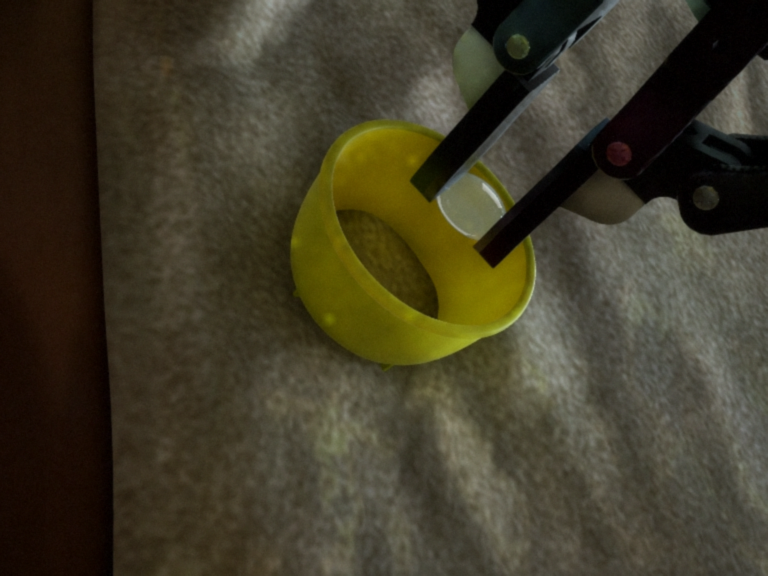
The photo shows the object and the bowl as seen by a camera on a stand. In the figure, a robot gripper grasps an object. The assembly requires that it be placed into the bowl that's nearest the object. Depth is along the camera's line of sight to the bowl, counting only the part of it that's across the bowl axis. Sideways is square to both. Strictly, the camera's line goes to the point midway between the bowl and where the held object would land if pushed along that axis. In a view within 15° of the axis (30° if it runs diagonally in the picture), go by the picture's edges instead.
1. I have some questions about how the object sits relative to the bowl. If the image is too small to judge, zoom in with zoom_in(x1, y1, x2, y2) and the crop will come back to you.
zoom_in(230, 0, 650, 420)
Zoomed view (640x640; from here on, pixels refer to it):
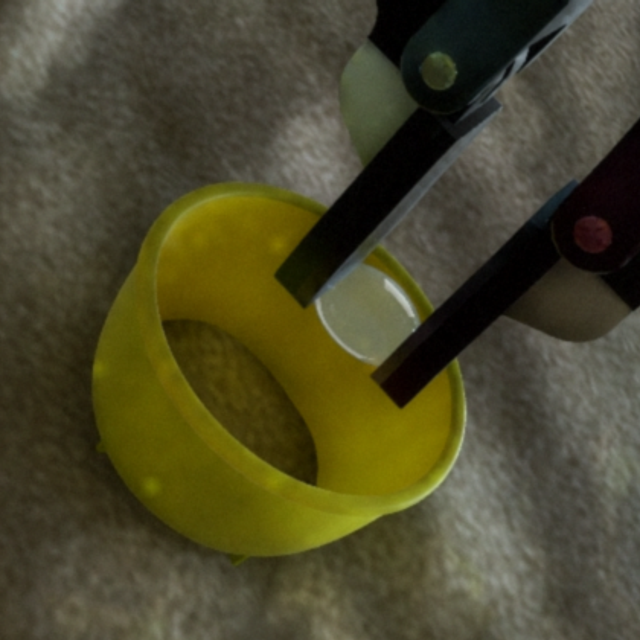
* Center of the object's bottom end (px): (355, 326)
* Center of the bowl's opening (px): (312, 337)
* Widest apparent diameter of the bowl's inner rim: 354 px
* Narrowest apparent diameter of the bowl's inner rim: 231 px
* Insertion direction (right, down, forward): [-0.52, 0.49, 0.70]
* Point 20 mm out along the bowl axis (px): (388, 264)
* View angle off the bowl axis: 50 degrees
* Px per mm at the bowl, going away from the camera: 4.3
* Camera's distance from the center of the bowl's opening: 25.9 cm
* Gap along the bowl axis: 2.5 mm
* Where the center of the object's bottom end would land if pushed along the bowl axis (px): (346, 335)
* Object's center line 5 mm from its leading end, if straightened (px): (373, 309)
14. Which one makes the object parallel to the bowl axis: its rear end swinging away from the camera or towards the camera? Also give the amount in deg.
8 degrees towards
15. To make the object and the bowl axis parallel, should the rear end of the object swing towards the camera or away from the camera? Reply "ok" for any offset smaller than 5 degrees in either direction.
Towards
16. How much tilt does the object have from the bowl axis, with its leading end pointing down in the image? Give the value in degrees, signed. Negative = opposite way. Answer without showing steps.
1
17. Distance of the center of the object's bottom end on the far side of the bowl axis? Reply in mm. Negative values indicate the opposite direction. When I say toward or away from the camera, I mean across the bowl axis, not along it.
6.2
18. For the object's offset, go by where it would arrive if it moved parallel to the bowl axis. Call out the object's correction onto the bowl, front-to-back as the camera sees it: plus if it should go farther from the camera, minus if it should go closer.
-6.2 mm
